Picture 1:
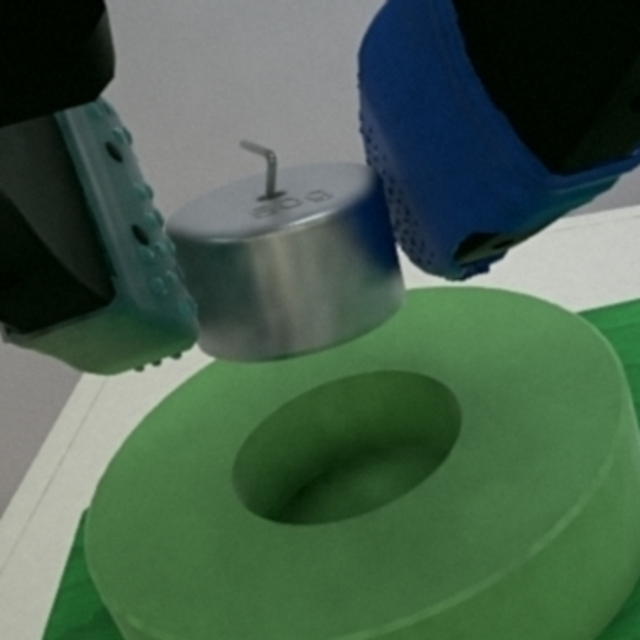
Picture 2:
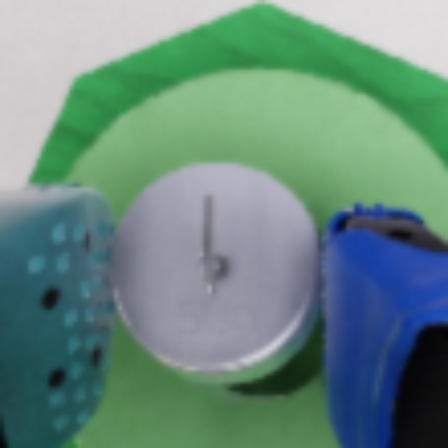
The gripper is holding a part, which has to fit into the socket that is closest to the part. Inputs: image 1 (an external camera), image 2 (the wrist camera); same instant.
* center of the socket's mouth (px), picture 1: (345, 443)
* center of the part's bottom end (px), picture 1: (302, 320)
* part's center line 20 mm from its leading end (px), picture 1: (259, 150)
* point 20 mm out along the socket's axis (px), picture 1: (290, 305)
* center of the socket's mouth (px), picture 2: (247, 301)
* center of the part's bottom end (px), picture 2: (225, 288)
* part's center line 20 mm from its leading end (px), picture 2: (209, 255)
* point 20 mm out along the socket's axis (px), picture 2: (212, 298)
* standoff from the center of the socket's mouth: 17 mm
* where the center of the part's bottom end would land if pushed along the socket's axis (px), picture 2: (253, 291)
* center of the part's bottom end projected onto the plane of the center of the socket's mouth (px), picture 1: (347, 435)
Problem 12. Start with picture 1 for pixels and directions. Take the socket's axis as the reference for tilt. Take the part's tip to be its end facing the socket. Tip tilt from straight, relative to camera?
9.8° toward the camera.
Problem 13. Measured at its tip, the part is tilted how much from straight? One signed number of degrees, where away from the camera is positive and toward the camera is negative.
-9.8°
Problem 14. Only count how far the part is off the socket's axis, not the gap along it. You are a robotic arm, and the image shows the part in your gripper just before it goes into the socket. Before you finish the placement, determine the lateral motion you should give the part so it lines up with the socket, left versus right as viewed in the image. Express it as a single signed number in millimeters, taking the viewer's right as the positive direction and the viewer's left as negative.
-1 mm
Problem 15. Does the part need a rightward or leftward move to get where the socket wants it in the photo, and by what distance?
Leftward, 1 mm
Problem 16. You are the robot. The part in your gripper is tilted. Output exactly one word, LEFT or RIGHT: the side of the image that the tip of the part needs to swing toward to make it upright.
RIGHT
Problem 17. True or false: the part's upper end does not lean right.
false
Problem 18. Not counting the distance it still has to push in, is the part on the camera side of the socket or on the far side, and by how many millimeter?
On the far side, 1 mm.
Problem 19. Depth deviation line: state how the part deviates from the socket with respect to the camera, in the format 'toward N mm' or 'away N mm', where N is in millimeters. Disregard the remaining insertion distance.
away 1 mm
